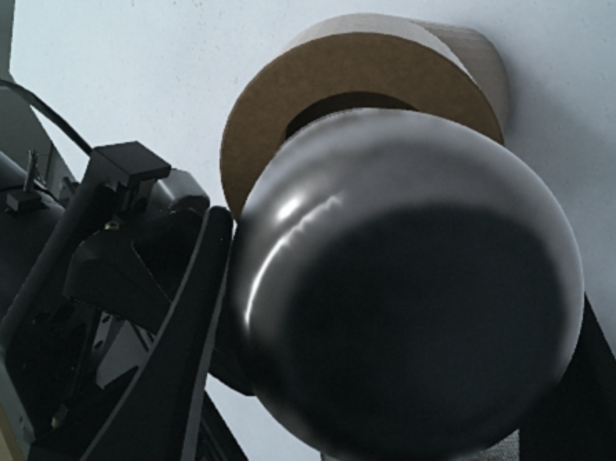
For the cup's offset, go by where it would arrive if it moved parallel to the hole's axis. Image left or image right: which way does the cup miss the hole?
Image right
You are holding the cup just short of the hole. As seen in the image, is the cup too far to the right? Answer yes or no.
Yes
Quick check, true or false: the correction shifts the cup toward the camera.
False
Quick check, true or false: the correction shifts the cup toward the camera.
False
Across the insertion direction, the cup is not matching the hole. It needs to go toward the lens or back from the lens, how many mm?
Back from the lens, 10 mm.
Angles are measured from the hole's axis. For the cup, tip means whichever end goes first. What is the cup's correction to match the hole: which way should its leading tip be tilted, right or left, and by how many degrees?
Right, 9 degrees
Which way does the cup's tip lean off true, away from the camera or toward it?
Away
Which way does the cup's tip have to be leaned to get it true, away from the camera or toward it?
Toward
